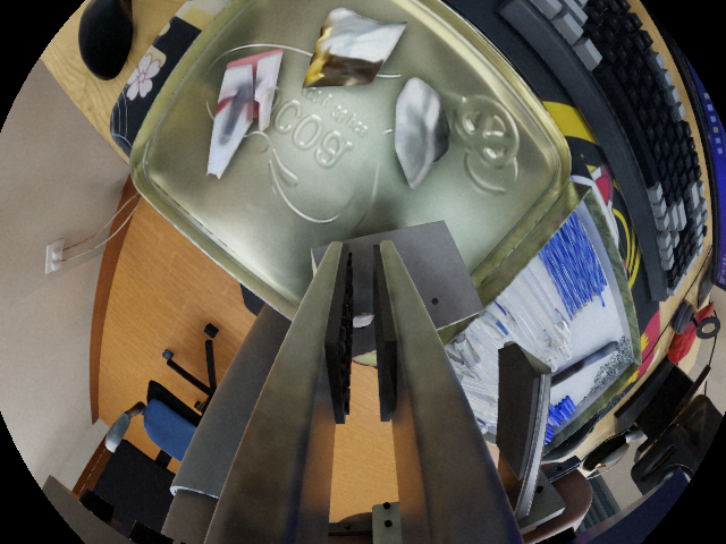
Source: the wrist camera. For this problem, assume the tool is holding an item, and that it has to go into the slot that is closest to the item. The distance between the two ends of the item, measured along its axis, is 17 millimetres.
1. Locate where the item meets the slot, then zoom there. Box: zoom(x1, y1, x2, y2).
zoom(310, 250, 430, 370)
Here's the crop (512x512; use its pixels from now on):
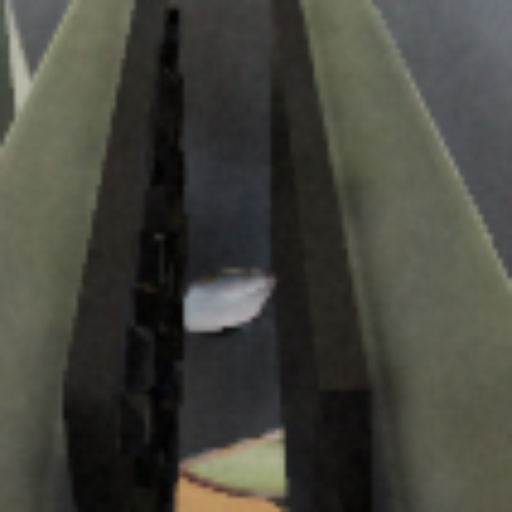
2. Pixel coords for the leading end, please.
(211, 320)
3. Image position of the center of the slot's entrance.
(222, 318)
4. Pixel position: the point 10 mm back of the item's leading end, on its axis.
(225, 297)
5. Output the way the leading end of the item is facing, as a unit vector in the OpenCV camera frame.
[-0.12, 0.37, 0.92]
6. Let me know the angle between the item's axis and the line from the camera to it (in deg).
12.2
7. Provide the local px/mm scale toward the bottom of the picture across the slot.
10.9
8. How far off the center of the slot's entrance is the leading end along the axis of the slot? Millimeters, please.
Hard to tell from nearly end-on: about 0 to 12 mm. A side view would help.
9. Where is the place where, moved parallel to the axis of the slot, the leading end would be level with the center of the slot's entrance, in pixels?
(206, 328)
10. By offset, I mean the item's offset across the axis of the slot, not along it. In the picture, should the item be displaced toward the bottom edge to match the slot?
No
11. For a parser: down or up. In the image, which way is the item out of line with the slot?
down
